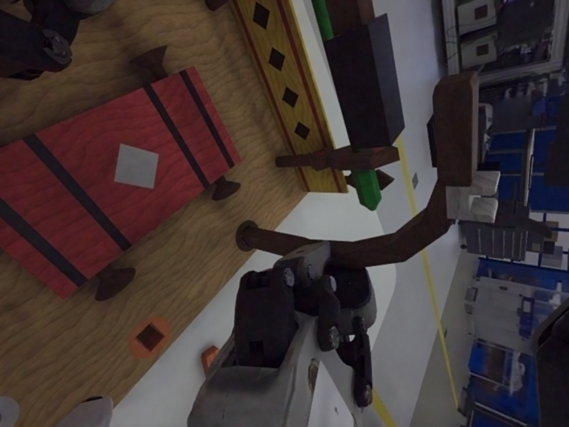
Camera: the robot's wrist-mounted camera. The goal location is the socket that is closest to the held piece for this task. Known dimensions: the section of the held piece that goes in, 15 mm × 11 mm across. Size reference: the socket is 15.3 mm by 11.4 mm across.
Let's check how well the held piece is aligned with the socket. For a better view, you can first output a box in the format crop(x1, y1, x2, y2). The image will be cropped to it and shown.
crop(230, 180, 330, 280)
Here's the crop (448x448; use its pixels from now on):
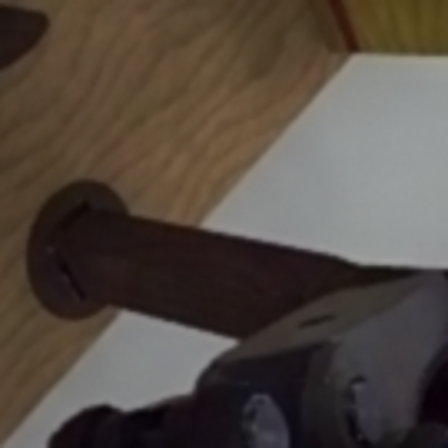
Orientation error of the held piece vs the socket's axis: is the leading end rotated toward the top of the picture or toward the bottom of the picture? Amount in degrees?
Up, 1°
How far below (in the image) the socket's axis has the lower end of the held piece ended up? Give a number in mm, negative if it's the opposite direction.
+0.4
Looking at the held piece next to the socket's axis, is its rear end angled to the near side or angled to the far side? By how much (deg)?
Far side, 1°
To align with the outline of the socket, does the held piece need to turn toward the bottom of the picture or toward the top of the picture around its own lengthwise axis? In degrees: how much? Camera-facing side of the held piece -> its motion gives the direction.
0°
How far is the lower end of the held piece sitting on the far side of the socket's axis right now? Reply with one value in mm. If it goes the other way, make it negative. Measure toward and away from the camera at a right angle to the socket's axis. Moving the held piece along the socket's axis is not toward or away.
-1.9
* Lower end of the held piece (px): [82, 251]
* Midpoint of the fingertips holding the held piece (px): [416, 307]
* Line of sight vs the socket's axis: 42°
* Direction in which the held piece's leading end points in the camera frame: [-0.75, -0.10, 0.65]
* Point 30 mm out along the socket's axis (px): [190, 271]
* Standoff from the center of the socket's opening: 2.3 mm
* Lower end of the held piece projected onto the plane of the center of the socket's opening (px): [74, 250]
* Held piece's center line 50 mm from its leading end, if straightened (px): [277, 290]
